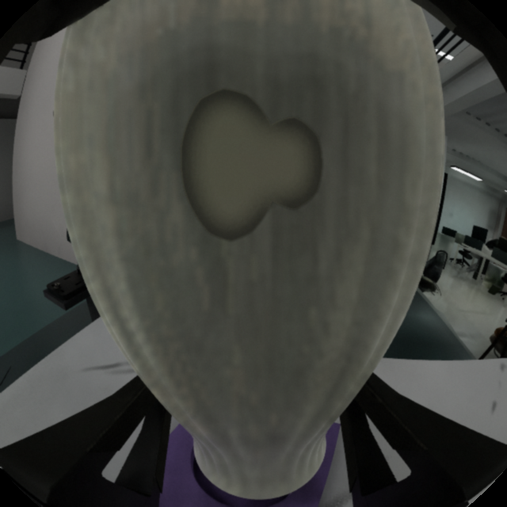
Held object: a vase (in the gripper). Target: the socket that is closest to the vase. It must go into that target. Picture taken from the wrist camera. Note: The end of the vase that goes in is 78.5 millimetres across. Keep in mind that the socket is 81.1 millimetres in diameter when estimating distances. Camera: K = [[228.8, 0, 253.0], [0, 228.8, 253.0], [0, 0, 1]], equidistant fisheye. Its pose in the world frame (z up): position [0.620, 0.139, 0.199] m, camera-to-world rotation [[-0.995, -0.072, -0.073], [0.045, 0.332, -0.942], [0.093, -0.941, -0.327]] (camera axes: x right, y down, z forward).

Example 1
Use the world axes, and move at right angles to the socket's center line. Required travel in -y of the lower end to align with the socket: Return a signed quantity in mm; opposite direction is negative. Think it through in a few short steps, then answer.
Move right ≈ -3.7 mm, along [-0.96, 0.28, 0.00]
Move away from the camera ≈ -1.3 mm, along [-0.28, -0.96, 0.00]
y: -3.7 × 0.28 + -1.3 × -0.96 = 0.2 mm
Final answer: -0.2

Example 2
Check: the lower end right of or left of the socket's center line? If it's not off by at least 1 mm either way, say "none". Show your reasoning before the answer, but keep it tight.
Lower end at (259, 441), socket at (248, 458)
Gap along the axis ≈ 34.8 mm
Pushed straight in, it lands at (254, 458)
Its miss has a component of 5.3 px right
Scale that way ≈ 1.42 px/mm
Offset = 5.3 / 1.42 = 3.7 mm
Final answer: right

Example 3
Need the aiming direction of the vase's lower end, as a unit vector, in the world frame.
[-0.12, 0.01, -0.99]

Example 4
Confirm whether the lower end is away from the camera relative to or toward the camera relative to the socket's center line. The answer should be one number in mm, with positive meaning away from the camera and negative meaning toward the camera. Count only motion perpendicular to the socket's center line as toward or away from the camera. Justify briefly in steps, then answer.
Lower end at (259, 441), socket at (248, 458)
Gap along the axis ≈ 34.8 mm
Pushed straight in, it lands at (254, 458)
Its miss has a component of 1.5 px away from the camera
Scale that way ≈ 1.18 px/mm
Offset = 1.5 / 1.18 = 1.3 mm
Final answer: 1.3

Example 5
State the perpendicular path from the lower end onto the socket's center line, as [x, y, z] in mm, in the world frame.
[3.9, 0.2, 0.0]

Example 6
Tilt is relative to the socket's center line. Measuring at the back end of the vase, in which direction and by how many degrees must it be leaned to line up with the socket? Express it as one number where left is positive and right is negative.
-7°

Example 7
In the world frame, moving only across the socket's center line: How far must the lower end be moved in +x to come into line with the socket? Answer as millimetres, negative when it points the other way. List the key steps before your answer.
Move right ≈ -3.7 mm, along [-0.96, 0.28, 0.00]
Move away from the camera ≈ -1.3 mm, along [-0.28, -0.96, 0.00]
x: -3.7 × -0.96 + -1.3 × -0.28 = 3.9 mm
Final answer: 3.9
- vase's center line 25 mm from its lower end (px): (259, 423)
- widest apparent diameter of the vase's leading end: 131 px
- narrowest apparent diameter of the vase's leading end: 106 px
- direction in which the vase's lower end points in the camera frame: [0.03, 0.95, 0.32]
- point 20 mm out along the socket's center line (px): (251, 449)
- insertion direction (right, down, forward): [-0.09, 0.94, 0.33]
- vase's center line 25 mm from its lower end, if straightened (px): (265, 423)
